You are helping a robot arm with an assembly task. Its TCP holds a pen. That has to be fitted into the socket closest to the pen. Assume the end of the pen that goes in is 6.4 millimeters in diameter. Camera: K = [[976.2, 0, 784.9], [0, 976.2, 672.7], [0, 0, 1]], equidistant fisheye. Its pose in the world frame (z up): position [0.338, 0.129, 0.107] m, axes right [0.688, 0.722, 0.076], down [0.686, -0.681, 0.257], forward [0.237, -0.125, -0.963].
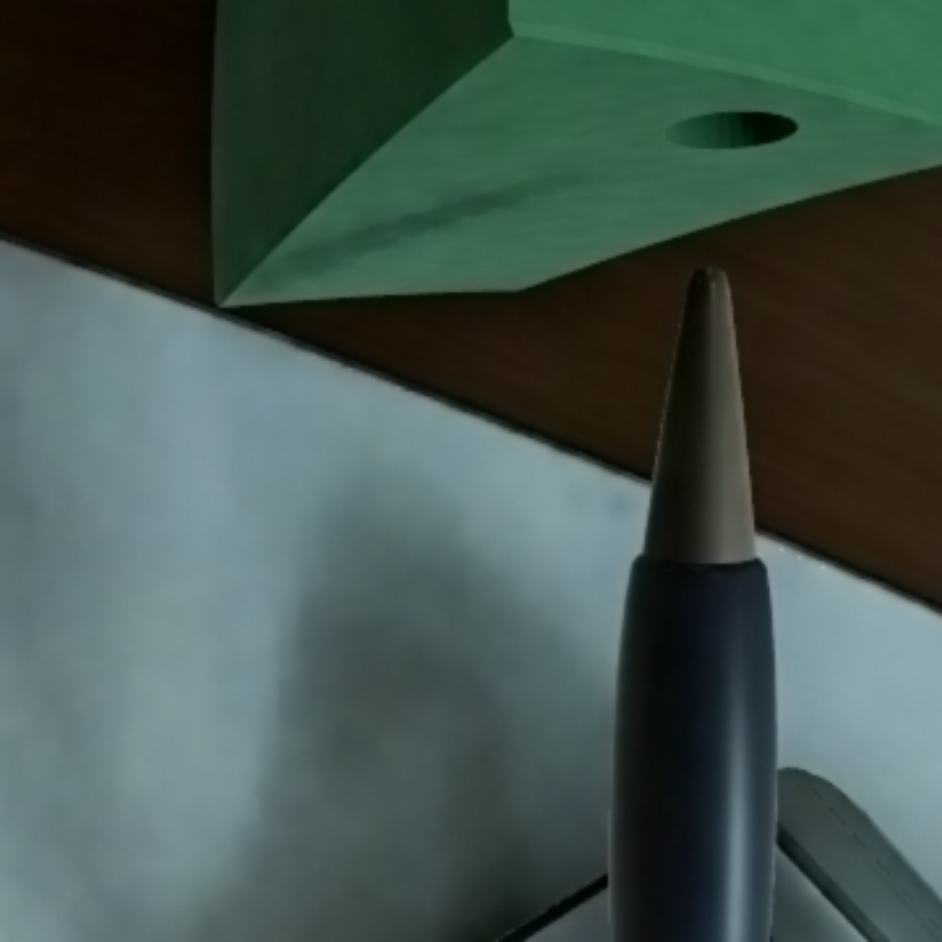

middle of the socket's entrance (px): (730, 131)
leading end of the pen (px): (709, 267)
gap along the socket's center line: 7.3 mm
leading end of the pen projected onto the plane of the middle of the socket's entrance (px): (702, 145)
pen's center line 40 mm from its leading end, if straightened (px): (755, 918)
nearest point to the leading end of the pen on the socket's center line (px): (738, 258)
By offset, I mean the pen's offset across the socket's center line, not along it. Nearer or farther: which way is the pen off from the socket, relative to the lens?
Farther
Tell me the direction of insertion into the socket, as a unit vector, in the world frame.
[-0.76, 0.65, 0.00]
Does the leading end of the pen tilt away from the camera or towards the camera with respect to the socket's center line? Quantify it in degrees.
towards, 0.5°
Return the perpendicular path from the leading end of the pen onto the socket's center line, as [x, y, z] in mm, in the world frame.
[1.0, 1.2, 2.6]
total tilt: 6.6°
